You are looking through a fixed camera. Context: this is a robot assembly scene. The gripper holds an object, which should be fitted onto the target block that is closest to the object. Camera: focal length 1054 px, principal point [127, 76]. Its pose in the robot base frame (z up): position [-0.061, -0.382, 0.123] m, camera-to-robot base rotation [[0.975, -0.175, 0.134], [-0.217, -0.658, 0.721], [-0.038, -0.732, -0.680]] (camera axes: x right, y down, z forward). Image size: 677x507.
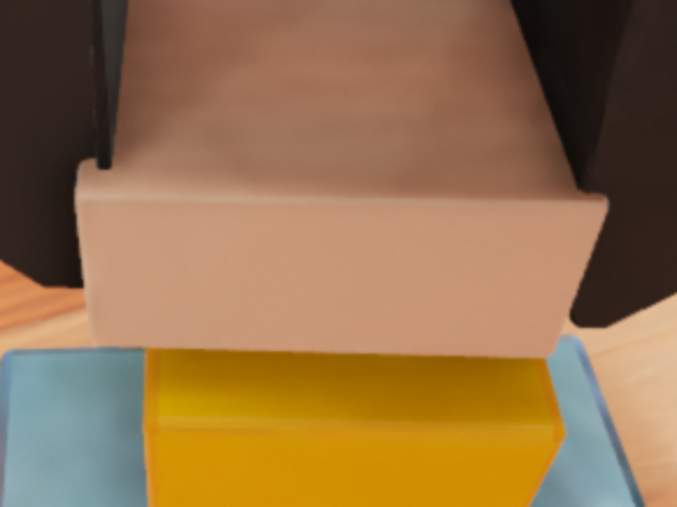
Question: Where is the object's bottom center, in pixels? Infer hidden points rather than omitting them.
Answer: [303, 186]
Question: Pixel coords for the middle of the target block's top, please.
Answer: [332, 253]
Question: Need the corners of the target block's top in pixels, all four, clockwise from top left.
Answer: [151, 114], [484, 116], [574, 438], [138, 427]
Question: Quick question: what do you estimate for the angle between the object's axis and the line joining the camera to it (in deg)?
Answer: 44
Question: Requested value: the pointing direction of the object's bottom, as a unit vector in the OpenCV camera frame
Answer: [0.04, 0.76, 0.65]
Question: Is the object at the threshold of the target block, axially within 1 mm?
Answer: No
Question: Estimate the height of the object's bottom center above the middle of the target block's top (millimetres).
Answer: 5.1
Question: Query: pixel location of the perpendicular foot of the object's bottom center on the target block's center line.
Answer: [339, 209]
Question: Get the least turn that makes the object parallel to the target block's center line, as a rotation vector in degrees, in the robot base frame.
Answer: [2, -1, 0]
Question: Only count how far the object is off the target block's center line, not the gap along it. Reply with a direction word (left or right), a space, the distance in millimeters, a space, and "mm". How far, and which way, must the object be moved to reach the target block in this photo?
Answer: right 2.8 mm
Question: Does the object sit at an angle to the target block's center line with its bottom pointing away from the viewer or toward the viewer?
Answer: Toward
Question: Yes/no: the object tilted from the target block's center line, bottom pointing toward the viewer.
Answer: Yes
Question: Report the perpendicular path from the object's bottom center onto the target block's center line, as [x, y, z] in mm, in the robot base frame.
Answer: [1.7, -2.7, 0.0]
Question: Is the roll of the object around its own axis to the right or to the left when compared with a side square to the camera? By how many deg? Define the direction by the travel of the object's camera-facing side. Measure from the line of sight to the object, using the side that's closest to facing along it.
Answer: 8 degrees right
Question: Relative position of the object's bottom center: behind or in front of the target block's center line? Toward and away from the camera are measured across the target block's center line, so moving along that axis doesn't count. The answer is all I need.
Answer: Behind
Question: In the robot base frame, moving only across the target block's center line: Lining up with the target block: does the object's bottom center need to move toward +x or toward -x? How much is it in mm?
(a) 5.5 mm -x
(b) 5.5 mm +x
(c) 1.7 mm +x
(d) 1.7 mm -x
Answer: c
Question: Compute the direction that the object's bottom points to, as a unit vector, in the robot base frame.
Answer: [-0.01, -0.04, -1.00]
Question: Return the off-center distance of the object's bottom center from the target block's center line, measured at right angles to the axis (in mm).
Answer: 3.2
